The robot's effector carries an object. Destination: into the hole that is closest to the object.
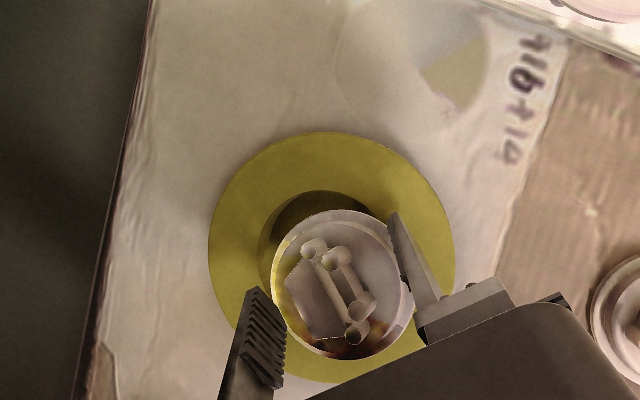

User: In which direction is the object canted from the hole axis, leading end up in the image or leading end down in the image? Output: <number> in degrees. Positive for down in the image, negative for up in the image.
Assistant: +4.2
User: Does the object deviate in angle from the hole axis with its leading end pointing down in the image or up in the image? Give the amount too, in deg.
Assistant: Down, 4.2°
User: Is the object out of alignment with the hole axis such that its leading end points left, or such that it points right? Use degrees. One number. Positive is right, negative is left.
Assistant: +2.4
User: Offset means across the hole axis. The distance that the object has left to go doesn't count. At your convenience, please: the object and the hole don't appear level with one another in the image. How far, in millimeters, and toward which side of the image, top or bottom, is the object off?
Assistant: Toward the bottom, 5.5 mm
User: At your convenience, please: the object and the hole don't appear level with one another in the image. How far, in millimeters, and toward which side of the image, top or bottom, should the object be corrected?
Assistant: Toward the top, 5.5 mm
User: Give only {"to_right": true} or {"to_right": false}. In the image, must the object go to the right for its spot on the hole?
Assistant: {"to_right": false}
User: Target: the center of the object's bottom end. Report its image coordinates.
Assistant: (342, 283)
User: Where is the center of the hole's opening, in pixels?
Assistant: (322, 260)
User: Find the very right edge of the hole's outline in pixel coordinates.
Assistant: (393, 264)
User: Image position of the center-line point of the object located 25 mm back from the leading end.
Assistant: (326, 295)
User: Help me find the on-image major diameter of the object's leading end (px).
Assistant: 150 px
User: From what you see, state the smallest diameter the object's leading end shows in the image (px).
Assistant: 140 px
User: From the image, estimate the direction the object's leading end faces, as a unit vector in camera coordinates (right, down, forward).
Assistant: [0.29, -0.01, 0.96]
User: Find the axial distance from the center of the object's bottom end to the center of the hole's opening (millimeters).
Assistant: 19.6 mm
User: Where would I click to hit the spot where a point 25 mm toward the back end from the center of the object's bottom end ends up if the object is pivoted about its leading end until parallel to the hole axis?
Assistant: (329, 299)
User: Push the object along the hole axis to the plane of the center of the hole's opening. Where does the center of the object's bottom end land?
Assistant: (350, 273)
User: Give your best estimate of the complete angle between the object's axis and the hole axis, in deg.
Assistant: 4.8°
